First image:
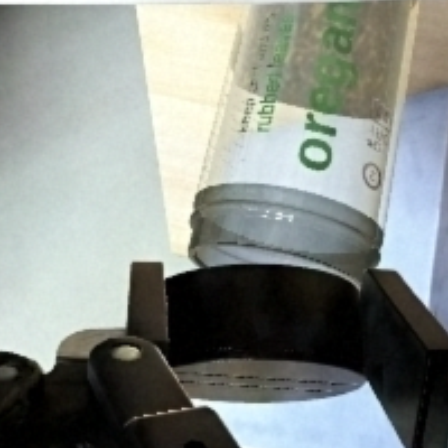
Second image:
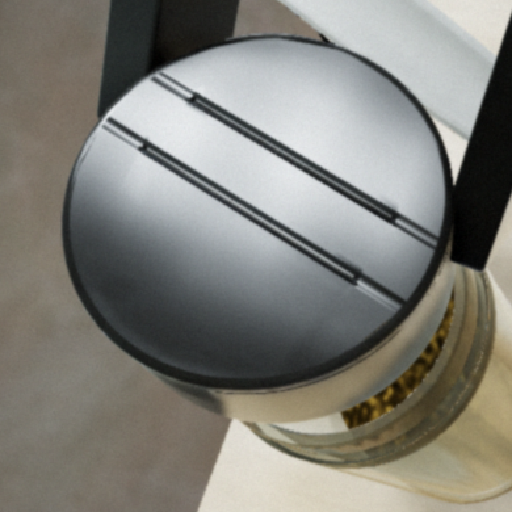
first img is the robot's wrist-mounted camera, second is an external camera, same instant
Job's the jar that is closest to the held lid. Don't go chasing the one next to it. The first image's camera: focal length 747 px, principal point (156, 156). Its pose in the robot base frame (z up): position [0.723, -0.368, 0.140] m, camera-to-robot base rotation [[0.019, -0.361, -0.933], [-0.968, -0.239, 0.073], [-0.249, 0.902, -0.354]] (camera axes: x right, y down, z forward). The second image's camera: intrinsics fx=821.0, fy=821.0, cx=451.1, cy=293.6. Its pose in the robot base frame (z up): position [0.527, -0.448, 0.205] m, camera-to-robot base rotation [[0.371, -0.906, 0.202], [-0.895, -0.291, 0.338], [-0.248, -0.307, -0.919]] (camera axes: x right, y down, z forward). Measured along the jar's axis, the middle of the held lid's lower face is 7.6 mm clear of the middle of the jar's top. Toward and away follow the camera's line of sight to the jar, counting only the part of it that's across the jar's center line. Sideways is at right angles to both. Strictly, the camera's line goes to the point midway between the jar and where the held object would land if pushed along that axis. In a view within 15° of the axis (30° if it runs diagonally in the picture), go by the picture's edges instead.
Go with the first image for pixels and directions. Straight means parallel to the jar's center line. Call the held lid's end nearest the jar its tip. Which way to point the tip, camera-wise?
Toward the camera.

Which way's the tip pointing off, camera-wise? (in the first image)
Away from the camera.

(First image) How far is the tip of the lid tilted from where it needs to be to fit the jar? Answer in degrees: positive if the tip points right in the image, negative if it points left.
-13°

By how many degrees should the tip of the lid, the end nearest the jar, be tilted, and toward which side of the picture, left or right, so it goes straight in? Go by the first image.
13° to the right

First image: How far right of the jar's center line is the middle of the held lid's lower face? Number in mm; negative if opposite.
-4

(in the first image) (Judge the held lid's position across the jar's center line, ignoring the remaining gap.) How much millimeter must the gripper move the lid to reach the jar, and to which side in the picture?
4 mm to the right

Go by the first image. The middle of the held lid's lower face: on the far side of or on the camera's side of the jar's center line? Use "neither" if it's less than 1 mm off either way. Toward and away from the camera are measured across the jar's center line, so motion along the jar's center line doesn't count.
camera's side
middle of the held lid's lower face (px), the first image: (251, 298)
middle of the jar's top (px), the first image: (275, 275)
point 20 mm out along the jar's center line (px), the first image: (258, 357)
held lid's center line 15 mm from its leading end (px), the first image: (253, 363)
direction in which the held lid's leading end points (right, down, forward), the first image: [0.02, -0.88, 0.47]
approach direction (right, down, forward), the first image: [0.25, -0.90, 0.35]
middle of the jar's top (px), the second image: (326, 301)
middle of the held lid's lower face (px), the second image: (287, 256)
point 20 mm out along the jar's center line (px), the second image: (266, 255)
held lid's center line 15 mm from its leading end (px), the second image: (266, 212)
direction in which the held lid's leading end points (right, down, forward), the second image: [0.00, 0.34, 0.94]
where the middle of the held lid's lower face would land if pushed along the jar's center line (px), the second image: (308, 273)
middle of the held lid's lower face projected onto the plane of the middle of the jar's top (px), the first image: (258, 267)

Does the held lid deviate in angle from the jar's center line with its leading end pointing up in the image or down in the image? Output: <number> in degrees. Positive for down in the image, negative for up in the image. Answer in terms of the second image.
+10
